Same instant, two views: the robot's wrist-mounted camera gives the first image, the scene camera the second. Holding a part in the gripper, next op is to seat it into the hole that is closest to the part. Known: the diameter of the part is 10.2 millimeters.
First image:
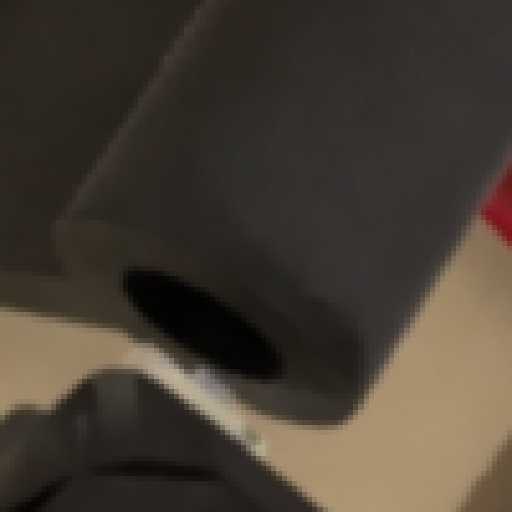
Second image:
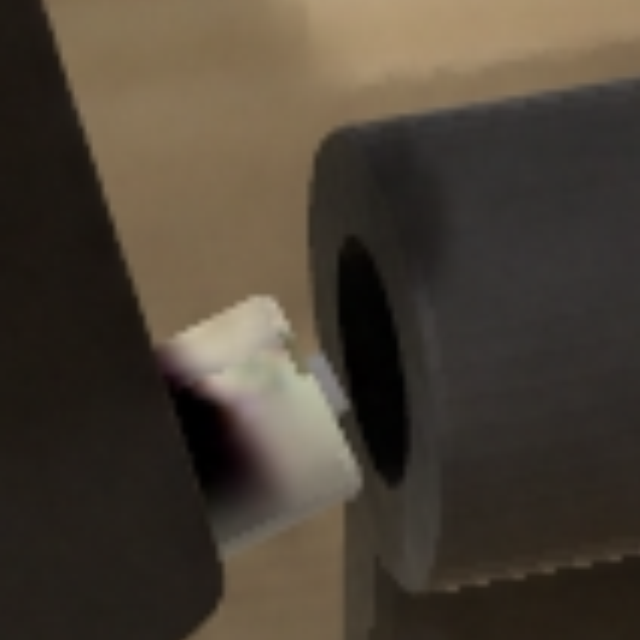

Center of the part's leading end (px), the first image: (217, 380)
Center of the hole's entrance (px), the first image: (202, 326)
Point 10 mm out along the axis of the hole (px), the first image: (119, 456)
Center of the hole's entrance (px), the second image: (372, 361)
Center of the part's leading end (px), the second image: (336, 380)
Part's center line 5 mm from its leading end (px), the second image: (239, 427)
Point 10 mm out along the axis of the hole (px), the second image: (165, 398)
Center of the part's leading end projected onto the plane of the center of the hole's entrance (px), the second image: (386, 371)
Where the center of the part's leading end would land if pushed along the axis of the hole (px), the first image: (237, 349)
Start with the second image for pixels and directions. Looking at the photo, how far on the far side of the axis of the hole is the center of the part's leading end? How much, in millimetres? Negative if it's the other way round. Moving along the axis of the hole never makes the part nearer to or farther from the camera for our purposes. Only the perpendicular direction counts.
-2.6
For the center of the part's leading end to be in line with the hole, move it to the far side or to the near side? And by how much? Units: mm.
Far side, 2.6 mm
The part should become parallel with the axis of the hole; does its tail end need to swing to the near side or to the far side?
Near side
